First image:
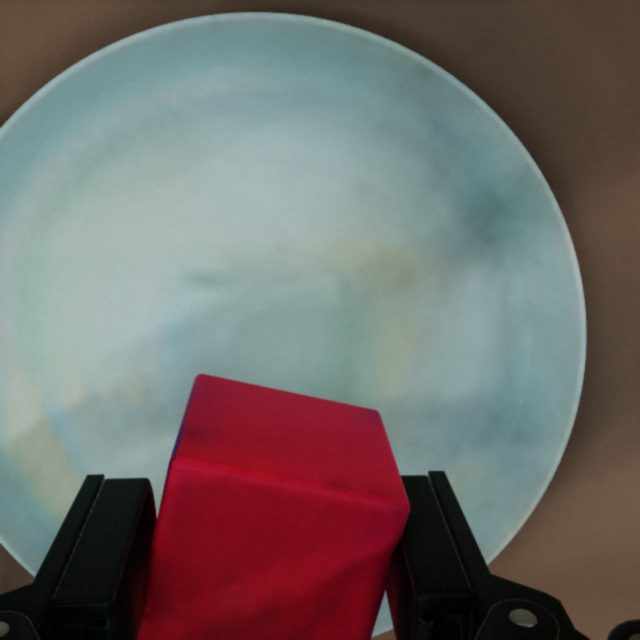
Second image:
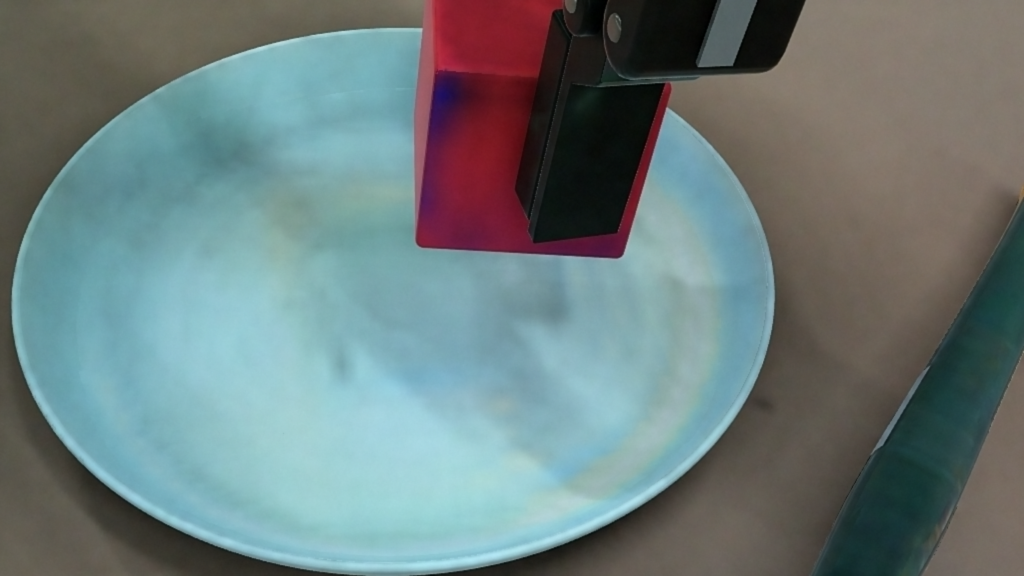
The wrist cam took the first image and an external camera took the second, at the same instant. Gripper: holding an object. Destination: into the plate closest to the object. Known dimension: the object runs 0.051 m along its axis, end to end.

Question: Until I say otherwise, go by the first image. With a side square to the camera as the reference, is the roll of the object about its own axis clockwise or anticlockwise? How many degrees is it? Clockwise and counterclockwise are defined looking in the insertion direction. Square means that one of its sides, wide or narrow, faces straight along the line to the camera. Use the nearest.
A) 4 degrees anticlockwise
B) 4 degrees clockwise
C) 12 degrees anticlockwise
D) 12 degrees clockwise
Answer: D

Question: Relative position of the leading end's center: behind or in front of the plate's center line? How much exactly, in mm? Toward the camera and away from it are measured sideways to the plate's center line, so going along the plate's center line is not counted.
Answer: Behind, 28.3 mm

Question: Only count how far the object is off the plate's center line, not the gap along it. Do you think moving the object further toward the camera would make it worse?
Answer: No

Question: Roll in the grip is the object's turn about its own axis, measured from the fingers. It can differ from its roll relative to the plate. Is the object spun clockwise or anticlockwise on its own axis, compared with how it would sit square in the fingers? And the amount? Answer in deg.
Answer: Clockwise, 13 degrees

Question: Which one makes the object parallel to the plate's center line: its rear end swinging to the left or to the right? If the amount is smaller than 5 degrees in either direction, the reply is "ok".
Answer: ok

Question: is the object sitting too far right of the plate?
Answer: yes

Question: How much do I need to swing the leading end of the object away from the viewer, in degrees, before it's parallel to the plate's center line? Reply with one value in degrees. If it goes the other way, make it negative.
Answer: 5

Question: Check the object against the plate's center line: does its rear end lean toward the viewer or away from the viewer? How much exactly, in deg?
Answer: Away, 5 degrees
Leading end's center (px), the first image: [269, 473]
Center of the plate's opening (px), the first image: [264, 361]
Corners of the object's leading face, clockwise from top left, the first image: [196, 370], [381, 409], [336, 567], [161, 534]
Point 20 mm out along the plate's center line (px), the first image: [264, 380]
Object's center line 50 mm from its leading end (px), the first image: [266, 585]
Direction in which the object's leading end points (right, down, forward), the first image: [-0.05, -0.27, 0.96]
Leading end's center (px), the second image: [513, 185]
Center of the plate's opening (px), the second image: [402, 240]
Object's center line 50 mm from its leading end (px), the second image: [546, 12]
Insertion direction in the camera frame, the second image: [-0.05, 0.69, 0.72]
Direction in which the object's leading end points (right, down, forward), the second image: [-0.14, 0.69, 0.71]
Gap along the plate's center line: 11.0 mm
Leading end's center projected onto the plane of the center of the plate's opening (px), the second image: [511, 218]
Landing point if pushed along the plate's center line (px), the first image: [269, 458]

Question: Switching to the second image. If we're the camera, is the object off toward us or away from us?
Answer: away from us
